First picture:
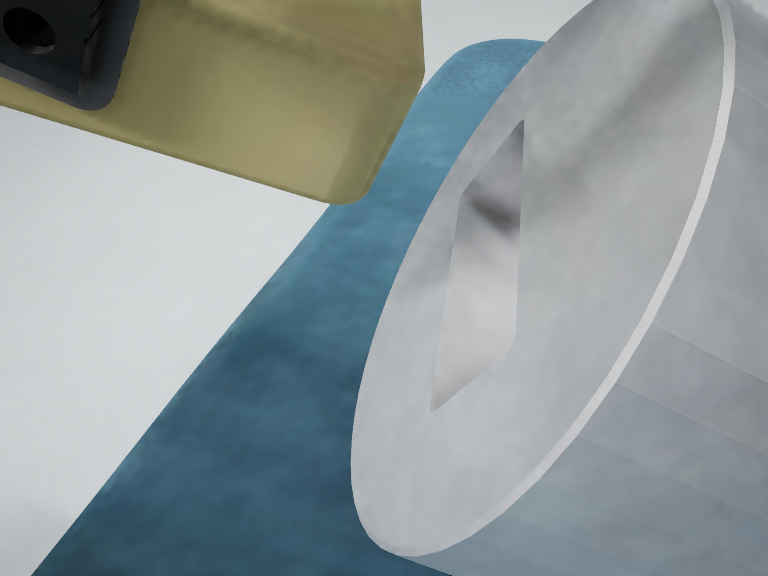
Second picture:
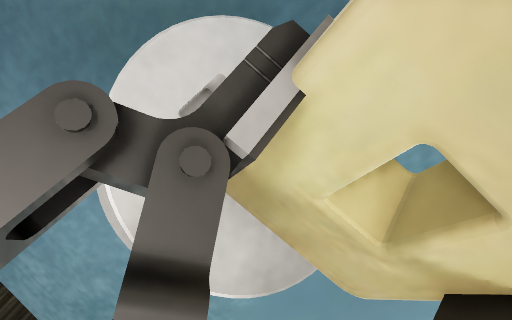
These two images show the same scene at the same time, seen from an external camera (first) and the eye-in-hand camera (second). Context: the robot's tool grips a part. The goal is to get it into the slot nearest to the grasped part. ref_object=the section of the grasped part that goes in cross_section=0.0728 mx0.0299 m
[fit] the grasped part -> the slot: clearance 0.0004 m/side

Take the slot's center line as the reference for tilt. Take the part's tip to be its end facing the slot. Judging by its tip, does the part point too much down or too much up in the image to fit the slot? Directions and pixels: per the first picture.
up

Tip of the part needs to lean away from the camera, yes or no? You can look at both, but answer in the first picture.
No

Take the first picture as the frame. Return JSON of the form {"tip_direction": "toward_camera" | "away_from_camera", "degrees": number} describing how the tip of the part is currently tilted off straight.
{"tip_direction": "away_from_camera", "degrees": 4}

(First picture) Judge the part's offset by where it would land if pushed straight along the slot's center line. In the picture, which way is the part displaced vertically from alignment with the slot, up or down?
Up

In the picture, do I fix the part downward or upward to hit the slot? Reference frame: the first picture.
Fix it downward in the picture.
